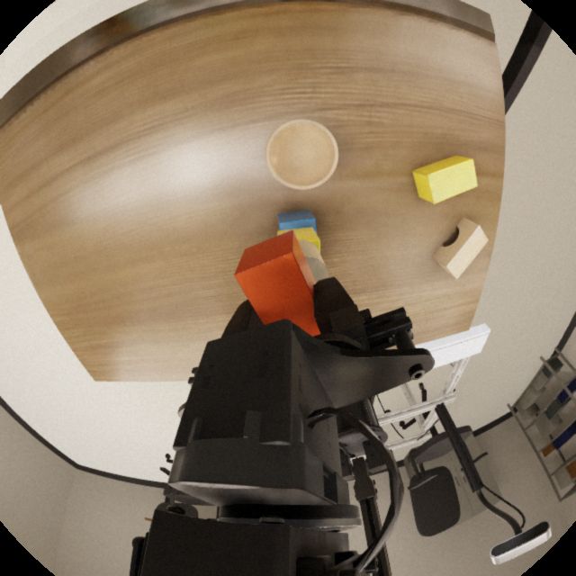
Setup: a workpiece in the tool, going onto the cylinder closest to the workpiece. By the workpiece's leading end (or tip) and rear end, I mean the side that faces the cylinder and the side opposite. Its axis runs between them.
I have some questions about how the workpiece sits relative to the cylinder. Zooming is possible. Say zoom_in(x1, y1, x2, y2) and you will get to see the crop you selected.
zoom_in(210, 190, 380, 360)
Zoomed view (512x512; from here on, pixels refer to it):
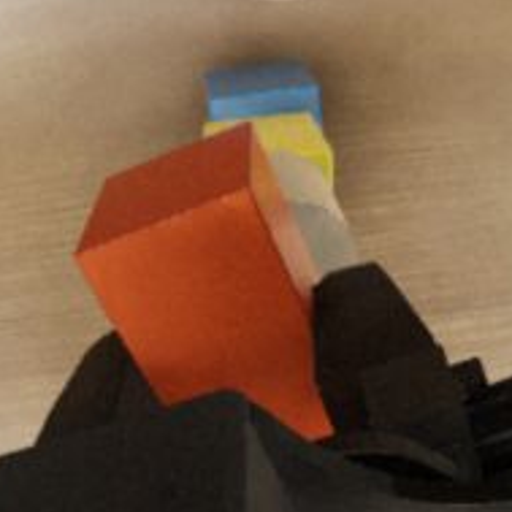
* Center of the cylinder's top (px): [287, 266]
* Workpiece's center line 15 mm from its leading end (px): [240, 327]
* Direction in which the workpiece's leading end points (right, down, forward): [0.01, -0.53, 0.85]
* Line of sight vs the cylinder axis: 30 deg
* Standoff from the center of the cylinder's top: 9.0 mm
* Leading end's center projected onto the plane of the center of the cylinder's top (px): [237, 261]
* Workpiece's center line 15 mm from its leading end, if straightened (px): [248, 326]
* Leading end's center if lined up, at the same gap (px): [294, 288]
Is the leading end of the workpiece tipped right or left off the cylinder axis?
Right
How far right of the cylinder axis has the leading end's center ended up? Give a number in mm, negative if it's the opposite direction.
-9.9
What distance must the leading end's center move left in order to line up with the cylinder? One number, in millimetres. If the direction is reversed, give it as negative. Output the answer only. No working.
-9.9
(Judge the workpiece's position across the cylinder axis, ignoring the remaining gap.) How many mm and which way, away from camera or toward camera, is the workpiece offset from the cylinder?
4.0 mm toward the camera.
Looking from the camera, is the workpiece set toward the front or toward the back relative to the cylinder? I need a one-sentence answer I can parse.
It is set toward the front.
